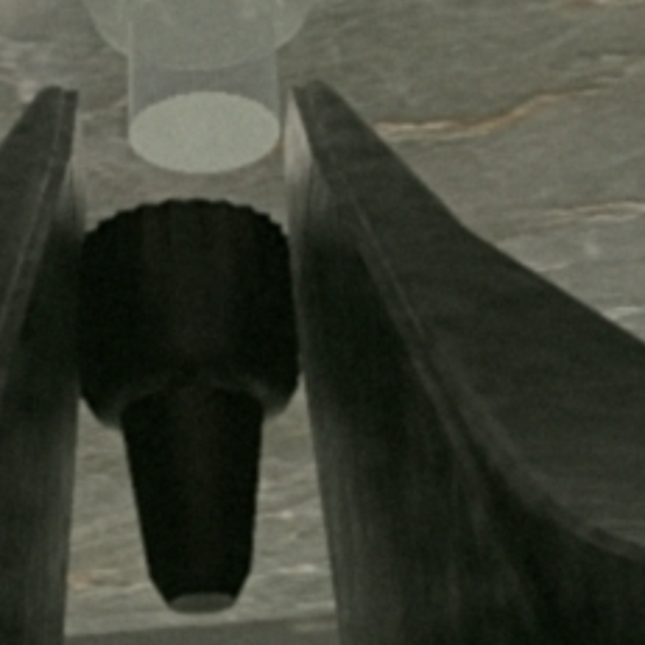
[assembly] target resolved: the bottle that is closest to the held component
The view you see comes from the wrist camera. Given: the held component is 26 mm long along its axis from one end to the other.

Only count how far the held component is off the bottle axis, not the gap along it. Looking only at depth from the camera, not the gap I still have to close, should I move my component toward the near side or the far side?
Toward the far side.
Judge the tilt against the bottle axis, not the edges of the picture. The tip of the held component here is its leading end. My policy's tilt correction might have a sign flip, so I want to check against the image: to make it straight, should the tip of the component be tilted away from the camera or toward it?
The tip should be tilted away from the camera.
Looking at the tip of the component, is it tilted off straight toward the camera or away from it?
Toward
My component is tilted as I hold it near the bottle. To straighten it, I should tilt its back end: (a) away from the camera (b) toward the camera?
b
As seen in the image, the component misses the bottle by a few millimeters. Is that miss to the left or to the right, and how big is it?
To the left, 2 mm
